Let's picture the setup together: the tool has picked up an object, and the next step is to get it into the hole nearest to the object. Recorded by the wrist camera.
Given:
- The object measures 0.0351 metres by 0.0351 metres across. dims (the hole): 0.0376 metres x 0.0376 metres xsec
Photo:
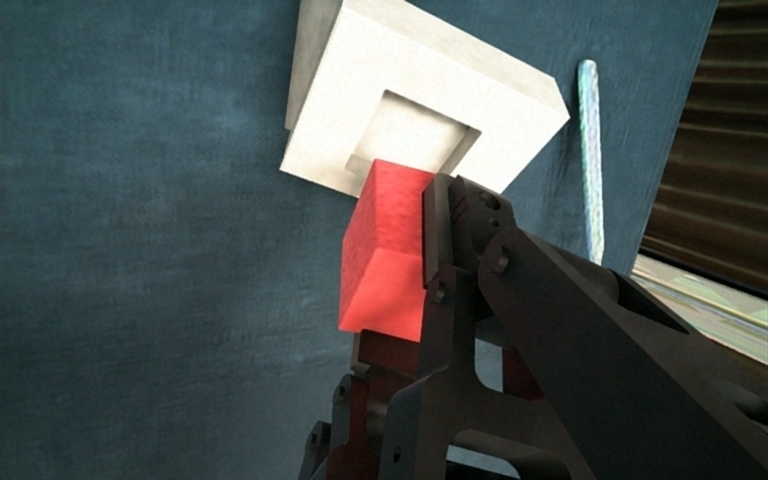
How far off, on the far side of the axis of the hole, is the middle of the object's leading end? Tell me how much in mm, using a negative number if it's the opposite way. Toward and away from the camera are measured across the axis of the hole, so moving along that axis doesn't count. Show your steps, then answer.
Leading end at (410, 214), hole at (410, 151)
Gap along the axis ≈ 32.4 mm
Pushed straight in, it lands at (410, 150)
Its miss has a component of 0.7 px towards the camera
Scale that way ≈ 2.22 px/mm
Offset = 0.7 / 2.22 = 0.3 mm
Answer: -0.3
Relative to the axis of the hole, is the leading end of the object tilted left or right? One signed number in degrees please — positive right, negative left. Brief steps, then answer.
Leading end at (410, 214)
30 mm back along its center line: (418, 289)
If it were straight, that would be at (410, 292)
The difference has a component of 7.0 px right
At about 3.69 px/mm, that's 7.0 / 3.69 = 1.9 mm
Its back end leans asin(1.9 / 30) = 4° that way, so its leading end points left
Answer: -4
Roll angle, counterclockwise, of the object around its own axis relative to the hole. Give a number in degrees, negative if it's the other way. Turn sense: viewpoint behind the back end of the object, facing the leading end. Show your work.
Across its leading end, its midline runs from (357, 201) to (460, 226)
Matched to the hole, that would run from (359, 197) to (458, 230)
So it's rolled about 7° counterclockwise
Answer: 7
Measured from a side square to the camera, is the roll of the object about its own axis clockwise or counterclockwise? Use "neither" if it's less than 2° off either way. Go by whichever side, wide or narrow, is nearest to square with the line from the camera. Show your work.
Across its leading end, its midline runs from (357, 201) to (460, 226)
Square to the camera, that would run from (355, 219) to (466, 208)
So it's rolled about 25° clockwise
Answer: clockwise
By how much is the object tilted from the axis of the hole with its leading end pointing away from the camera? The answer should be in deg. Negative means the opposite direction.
2
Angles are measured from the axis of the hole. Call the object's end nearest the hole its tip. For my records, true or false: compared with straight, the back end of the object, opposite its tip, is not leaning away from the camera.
True
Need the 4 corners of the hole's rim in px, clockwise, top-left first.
(385, 88), (483, 131), (429, 201), (343, 169)
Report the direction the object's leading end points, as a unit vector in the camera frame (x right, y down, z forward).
[-0.03, -0.72, 0.69]
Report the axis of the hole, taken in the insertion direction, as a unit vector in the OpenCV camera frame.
[0.04, -0.75, 0.66]
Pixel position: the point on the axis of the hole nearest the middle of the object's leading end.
(410, 214)
